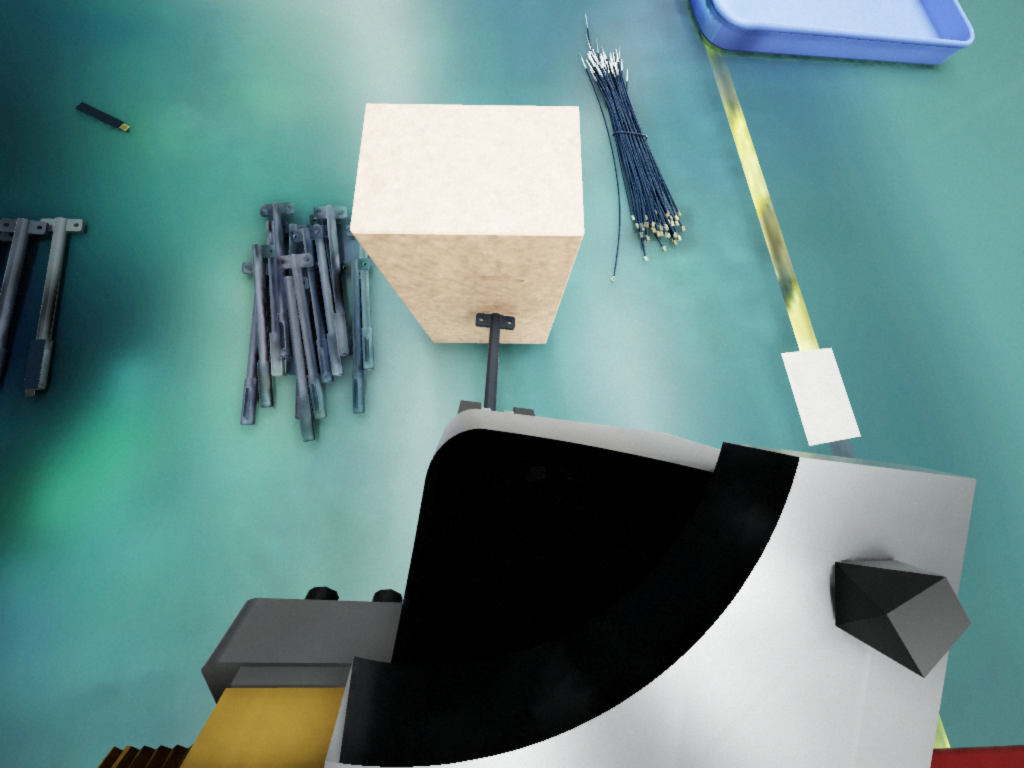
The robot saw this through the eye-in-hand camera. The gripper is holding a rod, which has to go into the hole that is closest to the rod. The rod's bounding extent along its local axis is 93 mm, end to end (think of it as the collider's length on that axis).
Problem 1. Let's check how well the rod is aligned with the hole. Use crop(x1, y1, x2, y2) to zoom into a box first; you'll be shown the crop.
crop(390, 250, 580, 440)
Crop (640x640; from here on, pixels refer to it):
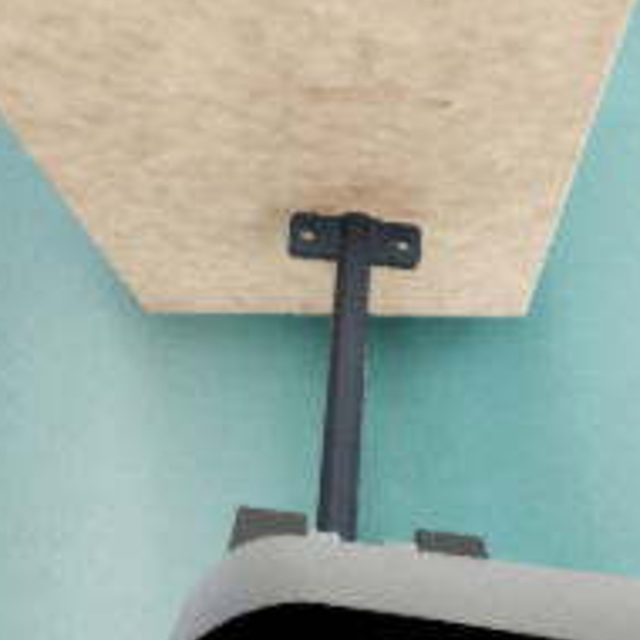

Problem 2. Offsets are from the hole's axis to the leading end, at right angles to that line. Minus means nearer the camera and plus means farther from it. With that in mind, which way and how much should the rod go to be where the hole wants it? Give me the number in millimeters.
+2.0 mm

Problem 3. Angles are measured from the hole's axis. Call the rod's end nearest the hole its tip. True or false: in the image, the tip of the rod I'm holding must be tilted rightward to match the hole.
False

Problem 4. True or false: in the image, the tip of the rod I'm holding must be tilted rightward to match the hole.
False

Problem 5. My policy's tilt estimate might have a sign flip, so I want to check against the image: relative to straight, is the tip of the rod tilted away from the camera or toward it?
The tip is tilted away from the camera.

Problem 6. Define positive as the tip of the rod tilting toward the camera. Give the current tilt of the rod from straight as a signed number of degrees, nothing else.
-19

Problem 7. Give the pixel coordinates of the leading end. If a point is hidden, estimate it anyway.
(356, 219)

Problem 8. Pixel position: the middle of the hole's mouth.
(374, 211)

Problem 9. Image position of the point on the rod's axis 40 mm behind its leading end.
(340, 470)

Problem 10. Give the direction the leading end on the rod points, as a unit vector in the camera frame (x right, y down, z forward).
[0.02, -0.86, 0.51]

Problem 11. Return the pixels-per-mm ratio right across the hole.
7.1

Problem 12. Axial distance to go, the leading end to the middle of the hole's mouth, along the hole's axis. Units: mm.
2.2 mm

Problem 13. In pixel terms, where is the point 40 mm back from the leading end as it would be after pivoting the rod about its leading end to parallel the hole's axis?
(350, 504)

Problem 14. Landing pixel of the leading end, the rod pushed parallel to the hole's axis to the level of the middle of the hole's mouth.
(356, 204)

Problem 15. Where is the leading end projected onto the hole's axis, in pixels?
(373, 225)
